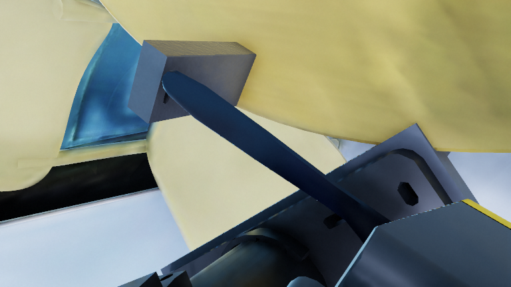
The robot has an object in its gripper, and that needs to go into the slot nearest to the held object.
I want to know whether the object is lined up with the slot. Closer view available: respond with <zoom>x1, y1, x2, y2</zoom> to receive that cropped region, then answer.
<zoom>90, 0, 230, 140</zoom>
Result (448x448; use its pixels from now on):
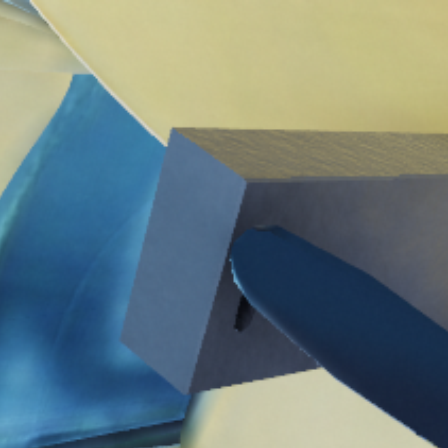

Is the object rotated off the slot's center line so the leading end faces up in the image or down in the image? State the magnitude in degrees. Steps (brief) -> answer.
Leading end at (240, 247)
30 mm back along its center line: (412, 376)
If it were straight, that would be at (412, 375)
The difference has a component of 0.5 px down in the image
At about 8.85 px/mm, that's 0.5 / 8.85 = 0.1 mm
Its rear end leans asin(0.1 / 30) = 0° that way
Answer: 0°

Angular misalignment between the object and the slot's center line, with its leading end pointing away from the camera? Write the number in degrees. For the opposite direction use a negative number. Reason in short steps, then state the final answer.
If it were straight, the object would be seen about 51° from end-on
It's seen about 51° from end-on
Its rear end leans 51 - 51 = 0°
Answer: 0

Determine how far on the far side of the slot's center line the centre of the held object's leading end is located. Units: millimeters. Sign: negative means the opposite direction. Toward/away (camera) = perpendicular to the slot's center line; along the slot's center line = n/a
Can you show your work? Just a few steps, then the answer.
Leading end at (240, 247), slot at (252, 290)
Gap along the axis ≈ 2.3 mm
Pushed straight in, it lands at (227, 238)
Its miss has a component of 51.0 px towards the camera
Scale that way ≈ 5.12 px/mm
Offset = 51.0 / 5.12 = 10.0 mm
Answer: -10.0

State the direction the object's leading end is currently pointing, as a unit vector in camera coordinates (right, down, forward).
[-0.74, -0.55, 0.38]
